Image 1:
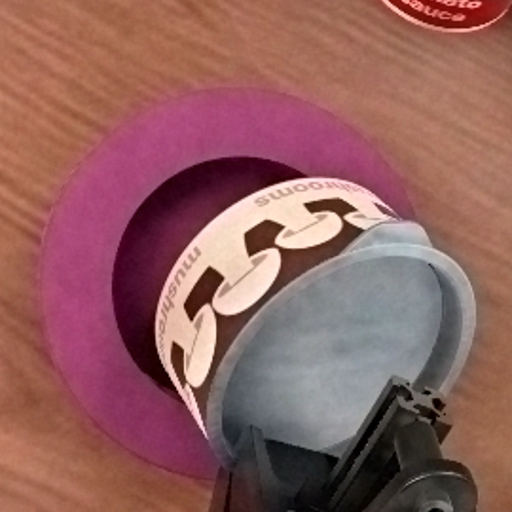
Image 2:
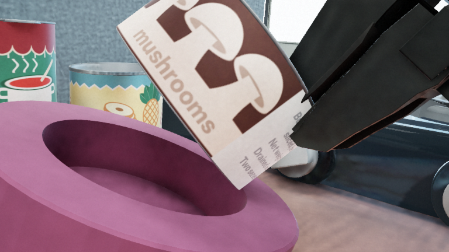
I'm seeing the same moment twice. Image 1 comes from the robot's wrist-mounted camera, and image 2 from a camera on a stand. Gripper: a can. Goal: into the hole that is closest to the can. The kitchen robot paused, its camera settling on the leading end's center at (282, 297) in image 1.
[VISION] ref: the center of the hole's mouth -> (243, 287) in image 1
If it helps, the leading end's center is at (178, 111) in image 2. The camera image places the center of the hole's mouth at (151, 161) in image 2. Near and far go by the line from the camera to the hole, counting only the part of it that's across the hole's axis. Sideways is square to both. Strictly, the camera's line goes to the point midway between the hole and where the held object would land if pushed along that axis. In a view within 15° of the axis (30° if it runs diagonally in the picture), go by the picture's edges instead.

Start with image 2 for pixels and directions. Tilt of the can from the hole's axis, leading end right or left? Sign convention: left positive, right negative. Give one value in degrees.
31
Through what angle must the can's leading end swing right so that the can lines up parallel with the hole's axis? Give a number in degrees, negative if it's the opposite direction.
31
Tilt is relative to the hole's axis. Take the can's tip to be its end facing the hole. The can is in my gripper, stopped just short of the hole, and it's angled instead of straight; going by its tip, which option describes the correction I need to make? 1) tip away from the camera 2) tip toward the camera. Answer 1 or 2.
1
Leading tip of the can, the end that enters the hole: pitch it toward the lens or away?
Away
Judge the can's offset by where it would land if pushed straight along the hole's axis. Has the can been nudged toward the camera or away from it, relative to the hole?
Away from it
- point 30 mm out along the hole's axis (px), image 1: (276, 297)
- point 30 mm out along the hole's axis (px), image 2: (184, 76)
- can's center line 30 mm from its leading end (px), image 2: (249, 57)
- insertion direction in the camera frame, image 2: [-0.38, 0.91, 0.16]
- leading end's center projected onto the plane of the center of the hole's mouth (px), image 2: (159, 159)
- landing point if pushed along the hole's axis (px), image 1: (262, 291)
